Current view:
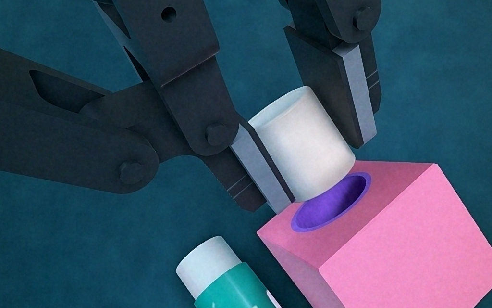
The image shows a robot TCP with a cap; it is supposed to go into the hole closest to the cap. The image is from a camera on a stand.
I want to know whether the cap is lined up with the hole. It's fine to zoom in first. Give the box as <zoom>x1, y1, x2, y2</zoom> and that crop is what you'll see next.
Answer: <zoom>250, 50, 450, 250</zoom>
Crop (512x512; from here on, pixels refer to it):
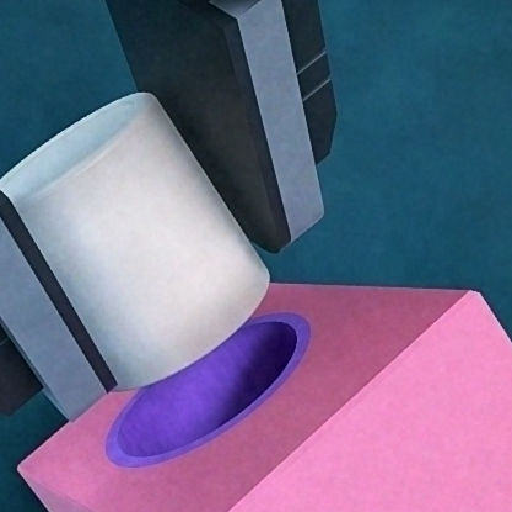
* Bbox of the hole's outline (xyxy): [117, 321, 297, 457]
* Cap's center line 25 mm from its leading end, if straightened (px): [60, 159]
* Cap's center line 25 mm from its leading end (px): [65, 158]
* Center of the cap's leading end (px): [178, 325]

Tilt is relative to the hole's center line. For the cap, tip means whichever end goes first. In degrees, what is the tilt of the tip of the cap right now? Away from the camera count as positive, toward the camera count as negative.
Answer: +3°
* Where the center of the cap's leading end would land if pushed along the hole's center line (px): [214, 376]
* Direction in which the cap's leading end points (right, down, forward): [0.57, 0.79, 0.22]
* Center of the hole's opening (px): [204, 386]

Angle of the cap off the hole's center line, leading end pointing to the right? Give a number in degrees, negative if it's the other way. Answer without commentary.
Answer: -1
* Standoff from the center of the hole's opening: 8.0 mm

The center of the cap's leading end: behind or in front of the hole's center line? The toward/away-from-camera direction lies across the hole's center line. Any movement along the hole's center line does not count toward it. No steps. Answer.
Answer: Behind
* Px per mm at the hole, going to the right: 8.2
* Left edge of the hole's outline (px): [118, 446]
